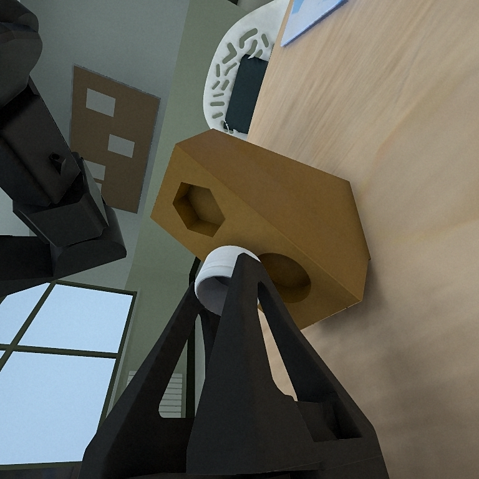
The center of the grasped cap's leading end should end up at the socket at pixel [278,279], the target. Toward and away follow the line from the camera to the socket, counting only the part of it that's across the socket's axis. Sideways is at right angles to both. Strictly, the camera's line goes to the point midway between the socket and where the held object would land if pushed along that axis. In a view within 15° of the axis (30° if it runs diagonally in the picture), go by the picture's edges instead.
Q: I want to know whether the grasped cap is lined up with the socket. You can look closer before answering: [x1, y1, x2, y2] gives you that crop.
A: [120, 140, 360, 380]
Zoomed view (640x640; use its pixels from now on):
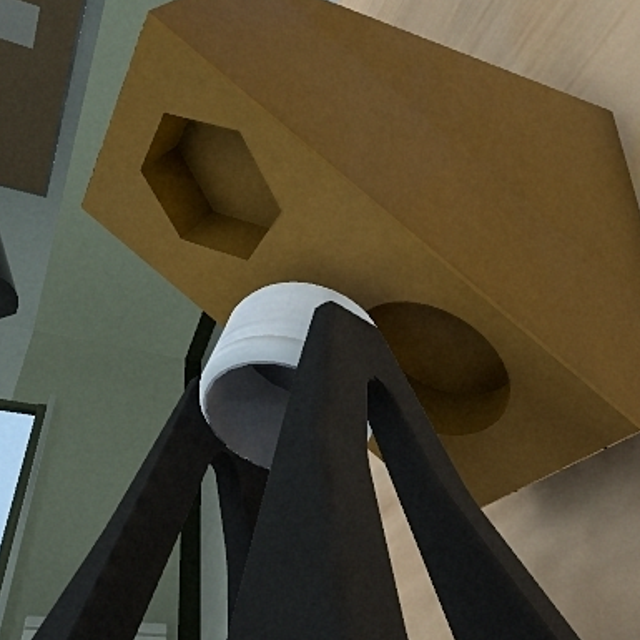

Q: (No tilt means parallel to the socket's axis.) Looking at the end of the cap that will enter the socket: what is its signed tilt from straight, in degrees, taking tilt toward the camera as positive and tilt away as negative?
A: -6°

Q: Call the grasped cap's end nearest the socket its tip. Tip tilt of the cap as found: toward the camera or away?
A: As found, the tip is tilted 6° away from the camera.

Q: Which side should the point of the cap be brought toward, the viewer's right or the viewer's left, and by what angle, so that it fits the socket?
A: The viewer's right, 14°

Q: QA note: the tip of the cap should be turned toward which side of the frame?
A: Right

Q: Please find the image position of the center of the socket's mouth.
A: (424, 371)

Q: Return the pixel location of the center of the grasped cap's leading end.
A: (307, 341)

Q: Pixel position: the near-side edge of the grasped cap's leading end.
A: (335, 286)

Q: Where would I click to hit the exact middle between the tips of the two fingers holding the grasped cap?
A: (280, 353)

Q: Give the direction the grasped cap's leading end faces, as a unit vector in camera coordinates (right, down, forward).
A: [0.21, -0.57, 0.80]

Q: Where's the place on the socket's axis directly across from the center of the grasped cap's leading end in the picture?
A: (410, 397)
